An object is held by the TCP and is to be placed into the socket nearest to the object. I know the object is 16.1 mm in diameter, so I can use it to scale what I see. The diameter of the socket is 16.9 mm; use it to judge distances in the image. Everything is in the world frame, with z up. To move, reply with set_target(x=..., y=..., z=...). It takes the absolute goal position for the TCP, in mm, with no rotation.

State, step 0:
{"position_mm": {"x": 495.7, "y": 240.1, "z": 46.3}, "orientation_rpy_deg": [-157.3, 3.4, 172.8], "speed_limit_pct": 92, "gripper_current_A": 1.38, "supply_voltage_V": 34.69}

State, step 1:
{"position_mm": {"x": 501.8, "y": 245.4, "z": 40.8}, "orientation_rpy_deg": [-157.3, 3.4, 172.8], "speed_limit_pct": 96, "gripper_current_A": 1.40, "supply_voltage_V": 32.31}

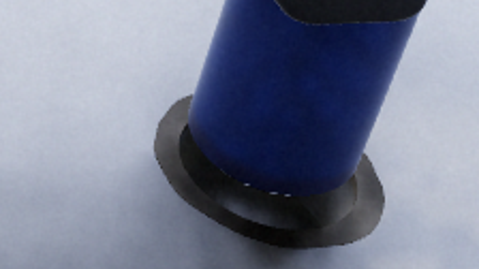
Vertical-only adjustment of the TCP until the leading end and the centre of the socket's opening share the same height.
set_target(x=501.8, y=245.4, z=37.6)
